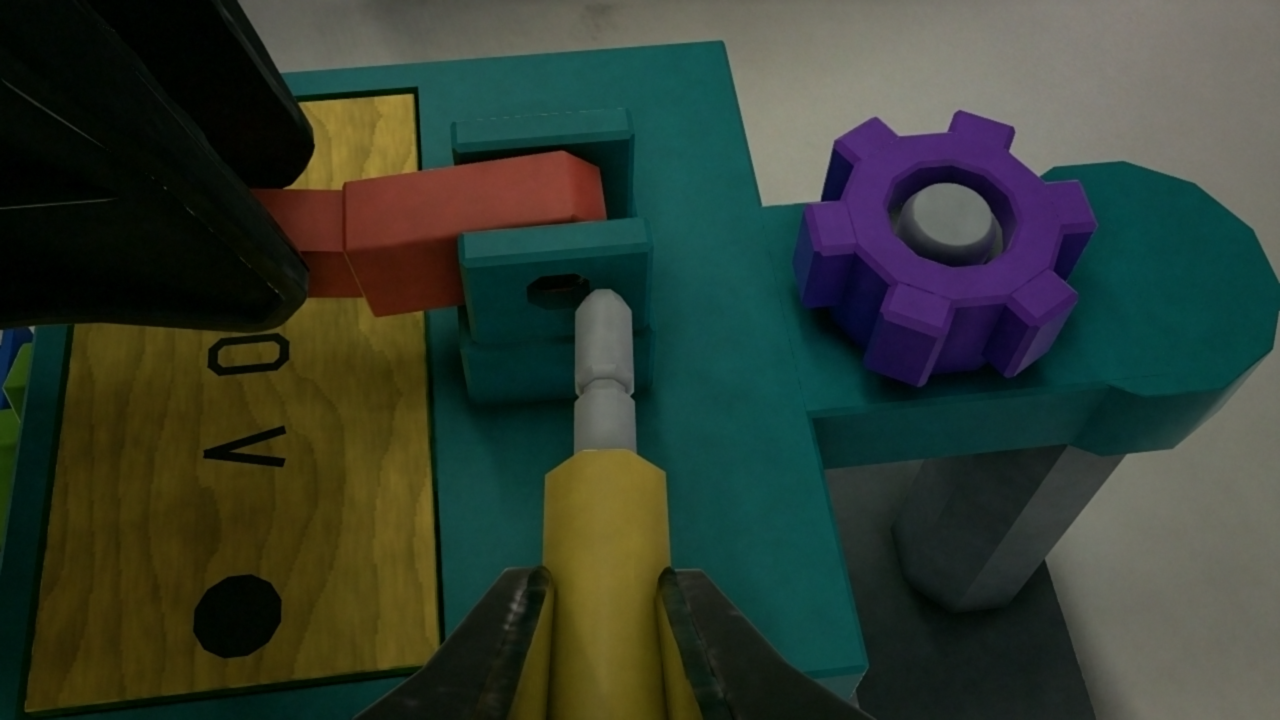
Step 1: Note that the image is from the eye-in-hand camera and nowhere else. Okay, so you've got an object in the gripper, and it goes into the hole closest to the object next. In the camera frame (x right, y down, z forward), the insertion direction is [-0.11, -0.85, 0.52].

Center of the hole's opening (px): (560, 298)
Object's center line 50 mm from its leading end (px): (607, 591)
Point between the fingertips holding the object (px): (605, 558)
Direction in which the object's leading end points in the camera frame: [-0.03, -0.72, 0.69]
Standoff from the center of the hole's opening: 4 mm
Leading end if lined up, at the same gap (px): (562, 318)
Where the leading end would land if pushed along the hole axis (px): (600, 280)
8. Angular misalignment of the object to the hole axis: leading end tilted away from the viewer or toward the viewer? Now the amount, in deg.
Away, 13 deg
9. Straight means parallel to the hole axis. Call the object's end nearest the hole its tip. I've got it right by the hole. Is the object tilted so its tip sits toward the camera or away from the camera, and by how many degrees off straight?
Tip away from the camera, 13°
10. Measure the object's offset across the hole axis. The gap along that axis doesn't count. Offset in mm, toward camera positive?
4 mm
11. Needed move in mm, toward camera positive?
-4 mm
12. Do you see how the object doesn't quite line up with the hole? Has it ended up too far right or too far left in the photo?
It's ended up too far right.
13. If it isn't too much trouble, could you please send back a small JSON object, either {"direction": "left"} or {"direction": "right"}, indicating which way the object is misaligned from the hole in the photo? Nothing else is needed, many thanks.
{"direction": "right"}
